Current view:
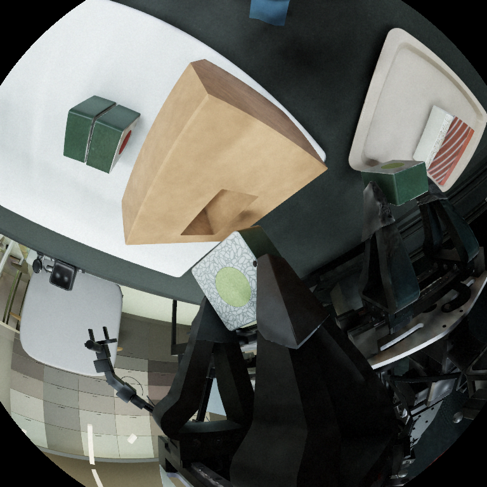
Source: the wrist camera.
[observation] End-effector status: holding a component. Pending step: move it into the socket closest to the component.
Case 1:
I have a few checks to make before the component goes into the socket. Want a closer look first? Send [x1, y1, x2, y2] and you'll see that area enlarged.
[130, 170, 310, 350]
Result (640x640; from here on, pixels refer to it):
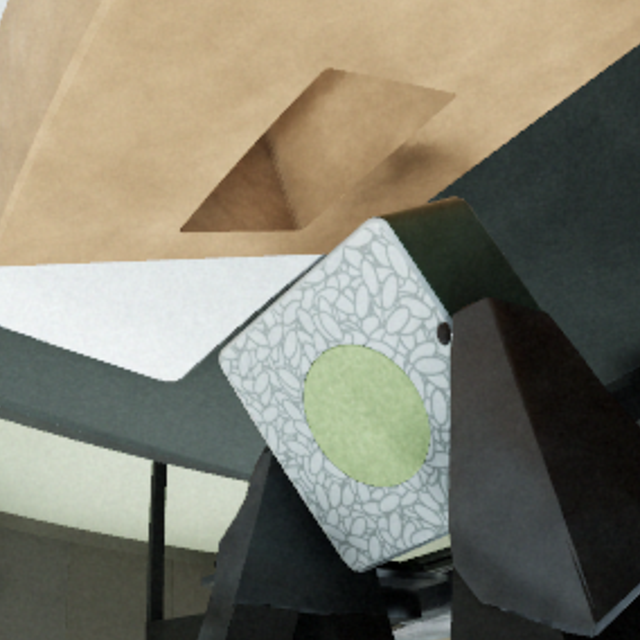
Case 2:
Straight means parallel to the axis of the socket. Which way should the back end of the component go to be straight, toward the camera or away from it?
Toward the camera, by 7°.
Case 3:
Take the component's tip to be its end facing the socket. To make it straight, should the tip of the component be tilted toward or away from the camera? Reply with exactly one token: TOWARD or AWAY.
AWAY
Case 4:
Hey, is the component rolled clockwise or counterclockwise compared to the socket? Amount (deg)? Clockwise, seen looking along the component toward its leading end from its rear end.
clockwise, 6 degrees
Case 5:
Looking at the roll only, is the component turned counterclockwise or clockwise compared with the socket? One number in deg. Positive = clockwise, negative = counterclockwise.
6
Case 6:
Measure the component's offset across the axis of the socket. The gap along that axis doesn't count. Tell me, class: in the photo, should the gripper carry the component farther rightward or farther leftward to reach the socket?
It should carry it farther rightward.
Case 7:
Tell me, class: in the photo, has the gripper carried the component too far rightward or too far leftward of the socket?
It has carried it too far leftward.
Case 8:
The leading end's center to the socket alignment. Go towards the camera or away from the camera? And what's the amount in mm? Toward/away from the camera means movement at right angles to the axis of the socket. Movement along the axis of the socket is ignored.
towards, 0.1 mm
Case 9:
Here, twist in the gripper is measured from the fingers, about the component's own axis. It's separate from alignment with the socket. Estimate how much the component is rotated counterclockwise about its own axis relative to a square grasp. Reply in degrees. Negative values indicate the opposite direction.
-5
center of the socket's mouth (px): [310, 165]
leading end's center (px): [333, 275]
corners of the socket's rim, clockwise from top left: [324, 66], [460, 94], [301, 231], [176, 232]
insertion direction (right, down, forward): [-0.34, -0.90, 0.29]
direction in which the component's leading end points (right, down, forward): [-0.54, -0.83, 0.15]
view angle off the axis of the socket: 64 degrees
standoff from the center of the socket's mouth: 16.8 mm
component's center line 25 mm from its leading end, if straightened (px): [394, 449]
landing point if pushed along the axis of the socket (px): [297, 170]
